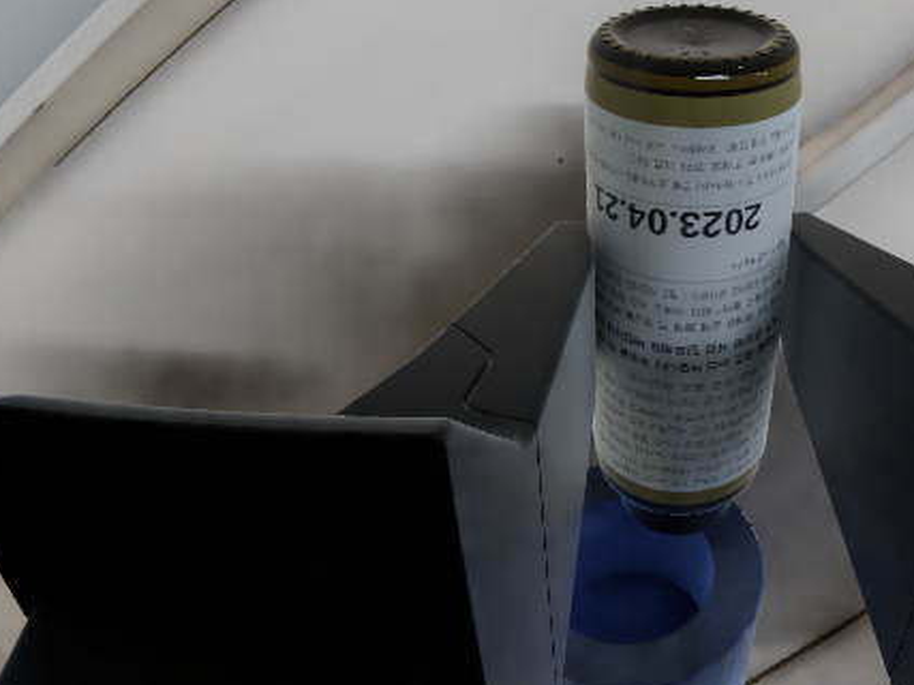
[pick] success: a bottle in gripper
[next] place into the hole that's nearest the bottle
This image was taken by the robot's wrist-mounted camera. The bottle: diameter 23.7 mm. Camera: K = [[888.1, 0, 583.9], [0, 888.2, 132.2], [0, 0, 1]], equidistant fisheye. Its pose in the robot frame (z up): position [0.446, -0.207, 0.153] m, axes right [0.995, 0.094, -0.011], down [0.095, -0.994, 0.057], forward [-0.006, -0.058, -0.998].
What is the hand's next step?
Swing the bottle's tail end 2 degrees left and 9 degrees towards the camera, pivoting on its leading end. Shift the bottle 7 mm left and 11 mm towards the camera. Then slide it straight in.
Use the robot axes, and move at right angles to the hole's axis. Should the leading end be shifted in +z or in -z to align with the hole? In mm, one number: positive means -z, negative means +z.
-9
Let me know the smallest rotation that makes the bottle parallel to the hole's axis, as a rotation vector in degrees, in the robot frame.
[9, 0, 2]
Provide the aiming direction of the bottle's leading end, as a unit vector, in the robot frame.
[0.11, -0.93, -0.36]
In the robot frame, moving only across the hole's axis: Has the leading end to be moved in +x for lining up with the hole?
no
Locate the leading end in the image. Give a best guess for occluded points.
[676, 493]
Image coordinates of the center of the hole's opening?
[626, 568]
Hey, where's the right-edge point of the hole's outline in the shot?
[713, 564]
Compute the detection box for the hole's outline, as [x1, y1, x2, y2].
[540, 498, 713, 643]
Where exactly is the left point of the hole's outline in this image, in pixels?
[540, 568]
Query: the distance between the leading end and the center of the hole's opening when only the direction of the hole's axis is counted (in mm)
3 mm
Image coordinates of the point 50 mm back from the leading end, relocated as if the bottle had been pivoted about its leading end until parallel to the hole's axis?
[676, 234]
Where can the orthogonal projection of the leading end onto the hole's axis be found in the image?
[626, 556]
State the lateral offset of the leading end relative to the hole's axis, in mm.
13 mm
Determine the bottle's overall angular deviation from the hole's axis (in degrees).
9 degrees
